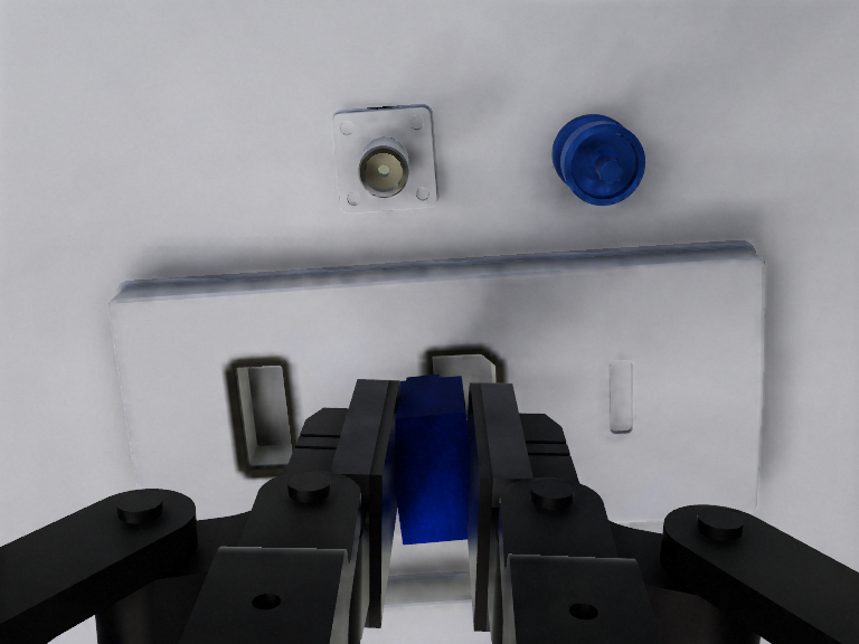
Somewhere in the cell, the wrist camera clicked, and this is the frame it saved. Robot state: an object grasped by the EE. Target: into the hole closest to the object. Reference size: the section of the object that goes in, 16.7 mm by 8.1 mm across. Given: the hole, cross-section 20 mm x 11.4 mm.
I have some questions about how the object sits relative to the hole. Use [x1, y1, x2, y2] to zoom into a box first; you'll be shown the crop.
[320, 280, 570, 530]
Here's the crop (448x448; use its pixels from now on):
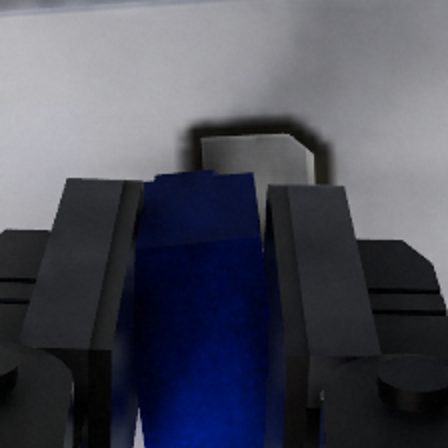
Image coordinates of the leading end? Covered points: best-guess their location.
(203, 250)
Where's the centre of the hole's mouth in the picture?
(262, 227)
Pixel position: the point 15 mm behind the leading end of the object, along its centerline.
(203, 310)
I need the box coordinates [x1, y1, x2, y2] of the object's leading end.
[154, 168, 249, 331]
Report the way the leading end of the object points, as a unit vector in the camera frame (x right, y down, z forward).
[0.00, -0.27, 0.96]
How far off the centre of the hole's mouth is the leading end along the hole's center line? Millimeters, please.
6.6 mm
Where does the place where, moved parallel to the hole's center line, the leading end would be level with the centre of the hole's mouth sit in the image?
(202, 225)
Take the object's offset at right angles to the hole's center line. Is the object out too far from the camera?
No
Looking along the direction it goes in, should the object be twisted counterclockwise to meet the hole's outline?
No.
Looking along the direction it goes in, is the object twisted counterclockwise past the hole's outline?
Yes.
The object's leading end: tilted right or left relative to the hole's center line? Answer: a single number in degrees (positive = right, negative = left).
+0.4
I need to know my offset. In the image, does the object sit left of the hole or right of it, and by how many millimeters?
Left of it, 6.1 mm
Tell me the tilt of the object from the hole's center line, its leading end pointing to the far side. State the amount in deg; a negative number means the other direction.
+1.4
